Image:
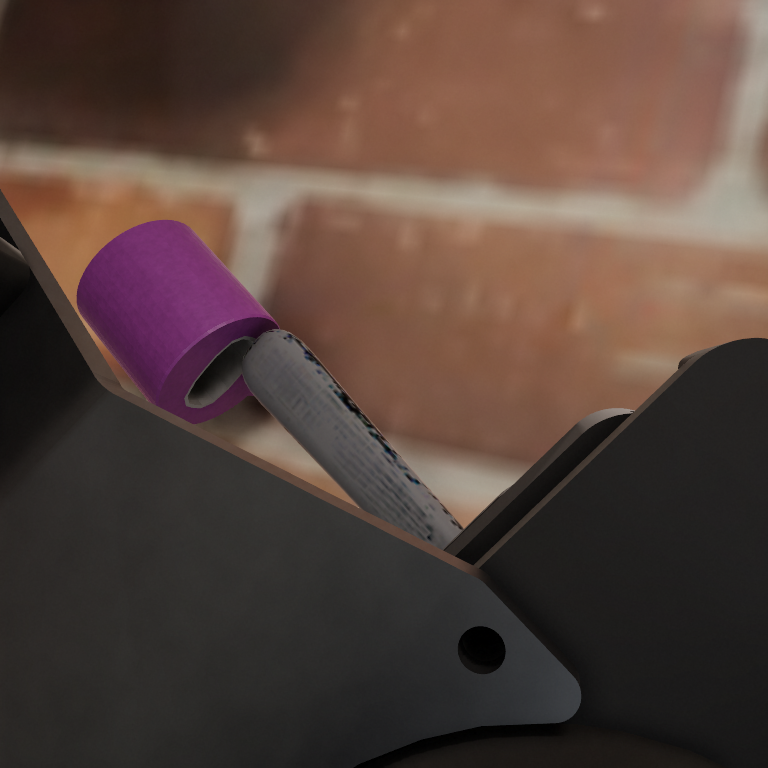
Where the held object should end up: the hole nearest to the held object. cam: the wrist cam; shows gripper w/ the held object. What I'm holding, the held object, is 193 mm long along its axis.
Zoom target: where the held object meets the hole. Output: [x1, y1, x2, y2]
[160, 180, 450, 470]
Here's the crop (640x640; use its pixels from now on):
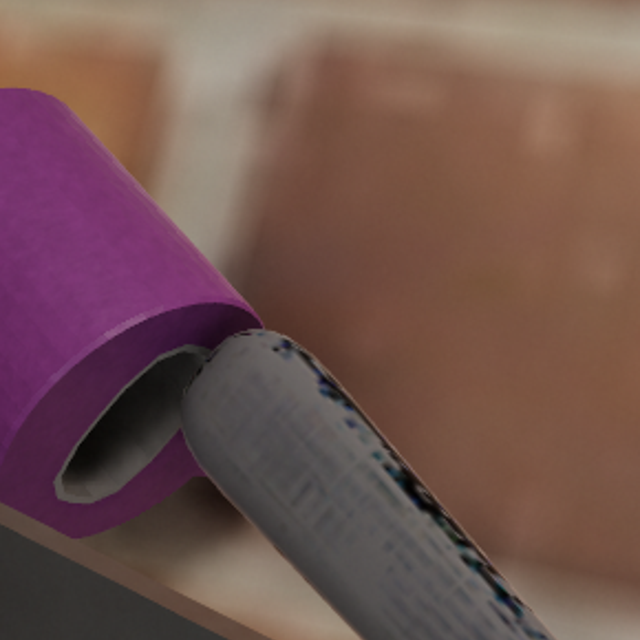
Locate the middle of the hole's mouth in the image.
(137, 425)
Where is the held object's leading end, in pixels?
(215, 364)
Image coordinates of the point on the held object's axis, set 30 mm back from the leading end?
(408, 580)
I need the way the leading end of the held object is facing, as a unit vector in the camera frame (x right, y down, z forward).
[-0.64, -0.67, 0.39]
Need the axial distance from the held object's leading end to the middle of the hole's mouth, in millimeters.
2 mm
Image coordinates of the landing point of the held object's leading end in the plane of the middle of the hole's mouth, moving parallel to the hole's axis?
(204, 352)
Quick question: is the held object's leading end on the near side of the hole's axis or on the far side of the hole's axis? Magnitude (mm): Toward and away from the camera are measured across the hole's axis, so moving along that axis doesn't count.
Near side, 3 mm
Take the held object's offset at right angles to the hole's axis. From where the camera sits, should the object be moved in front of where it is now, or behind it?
behind
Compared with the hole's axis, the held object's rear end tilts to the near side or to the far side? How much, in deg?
0°
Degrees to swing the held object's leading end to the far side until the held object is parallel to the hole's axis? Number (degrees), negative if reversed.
0
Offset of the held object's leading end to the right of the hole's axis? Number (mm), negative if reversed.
9
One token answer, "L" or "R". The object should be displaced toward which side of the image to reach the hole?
L
